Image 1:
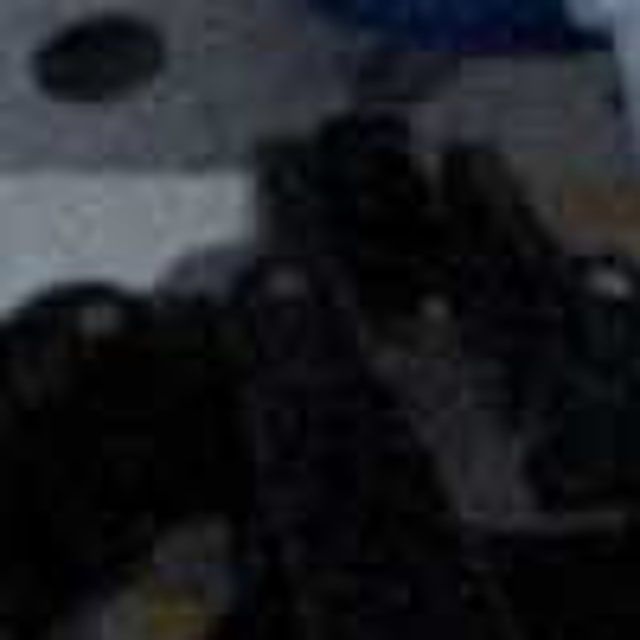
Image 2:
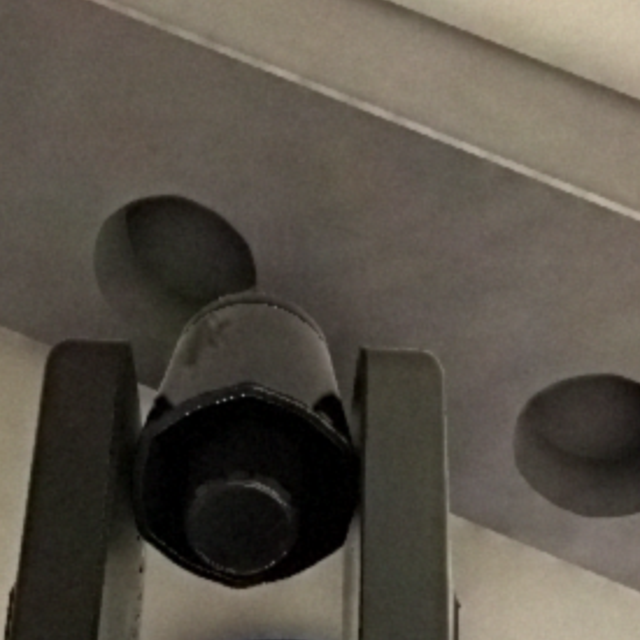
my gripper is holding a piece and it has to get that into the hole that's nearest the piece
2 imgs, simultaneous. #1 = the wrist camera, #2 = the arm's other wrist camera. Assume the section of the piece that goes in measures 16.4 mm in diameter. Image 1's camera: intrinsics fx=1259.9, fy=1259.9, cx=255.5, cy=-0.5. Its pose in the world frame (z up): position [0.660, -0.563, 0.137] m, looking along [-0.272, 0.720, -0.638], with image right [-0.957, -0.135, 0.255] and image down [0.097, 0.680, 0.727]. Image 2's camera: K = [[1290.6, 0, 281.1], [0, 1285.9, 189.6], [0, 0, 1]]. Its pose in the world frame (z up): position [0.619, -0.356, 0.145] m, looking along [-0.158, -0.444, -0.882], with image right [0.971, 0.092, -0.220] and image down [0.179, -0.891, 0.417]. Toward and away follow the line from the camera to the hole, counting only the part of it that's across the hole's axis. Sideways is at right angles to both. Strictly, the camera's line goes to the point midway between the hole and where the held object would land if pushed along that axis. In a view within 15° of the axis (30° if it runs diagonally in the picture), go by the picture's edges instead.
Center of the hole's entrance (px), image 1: x=407, y=73
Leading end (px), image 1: x=361, y=138
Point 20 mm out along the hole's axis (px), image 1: x=455, y=184
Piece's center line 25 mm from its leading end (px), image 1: x=378, y=309
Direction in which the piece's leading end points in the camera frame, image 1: [-0.04, -0.81, 0.59]
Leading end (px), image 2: x=252, y=361
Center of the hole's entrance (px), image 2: x=174, y=272
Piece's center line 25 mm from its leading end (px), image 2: x=242, y=507
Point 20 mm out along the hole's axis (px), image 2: x=109, y=376
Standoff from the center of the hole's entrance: 11.2 mm
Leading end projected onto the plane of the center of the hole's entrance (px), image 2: x=278, y=304
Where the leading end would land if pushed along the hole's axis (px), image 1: x=337, y=76

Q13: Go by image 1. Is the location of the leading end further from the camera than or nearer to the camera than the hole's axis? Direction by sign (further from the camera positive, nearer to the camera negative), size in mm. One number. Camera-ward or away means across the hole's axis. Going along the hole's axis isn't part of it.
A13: -6.0

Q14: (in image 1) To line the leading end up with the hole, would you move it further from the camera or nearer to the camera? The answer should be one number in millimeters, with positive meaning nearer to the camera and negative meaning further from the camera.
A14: -6.0

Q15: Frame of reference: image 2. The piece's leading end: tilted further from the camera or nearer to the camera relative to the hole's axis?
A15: Further
